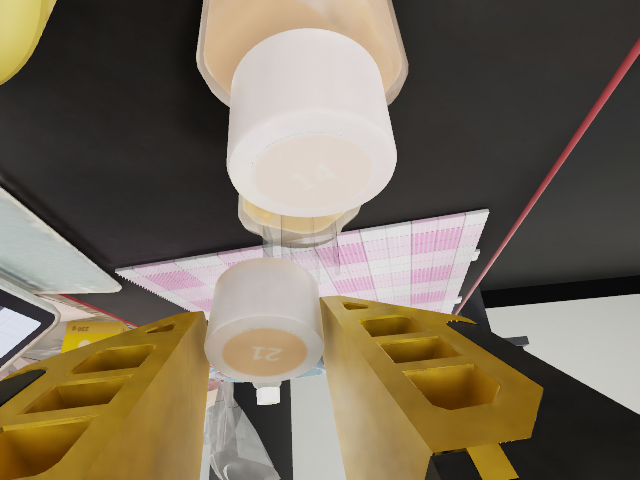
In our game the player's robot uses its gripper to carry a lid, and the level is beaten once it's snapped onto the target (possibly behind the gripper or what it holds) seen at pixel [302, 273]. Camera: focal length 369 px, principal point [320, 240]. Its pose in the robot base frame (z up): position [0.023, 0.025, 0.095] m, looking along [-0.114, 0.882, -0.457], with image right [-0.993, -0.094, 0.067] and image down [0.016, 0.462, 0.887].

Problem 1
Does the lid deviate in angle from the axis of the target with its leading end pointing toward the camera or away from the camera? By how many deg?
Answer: Away, 22 degrees

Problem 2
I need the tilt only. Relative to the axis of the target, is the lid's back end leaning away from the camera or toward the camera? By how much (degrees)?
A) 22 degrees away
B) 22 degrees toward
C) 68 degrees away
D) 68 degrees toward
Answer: B

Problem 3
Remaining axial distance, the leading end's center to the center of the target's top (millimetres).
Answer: 6 mm

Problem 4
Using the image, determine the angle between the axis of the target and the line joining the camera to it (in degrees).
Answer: 68 degrees

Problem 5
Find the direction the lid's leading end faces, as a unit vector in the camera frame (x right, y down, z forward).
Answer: [-0.08, -0.64, 0.76]

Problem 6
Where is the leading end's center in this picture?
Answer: [267, 294]

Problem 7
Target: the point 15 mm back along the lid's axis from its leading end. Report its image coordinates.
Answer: [265, 340]

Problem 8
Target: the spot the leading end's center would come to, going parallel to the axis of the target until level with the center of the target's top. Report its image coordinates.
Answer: [267, 273]

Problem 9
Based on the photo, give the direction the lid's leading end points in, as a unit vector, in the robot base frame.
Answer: [-0.02, 0.38, -0.92]

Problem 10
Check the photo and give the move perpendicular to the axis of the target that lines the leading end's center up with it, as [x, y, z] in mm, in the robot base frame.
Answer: [-10.1, 0.7, 0.0]

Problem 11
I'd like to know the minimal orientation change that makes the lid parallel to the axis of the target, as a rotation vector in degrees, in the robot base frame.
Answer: [-22, -1, 0]
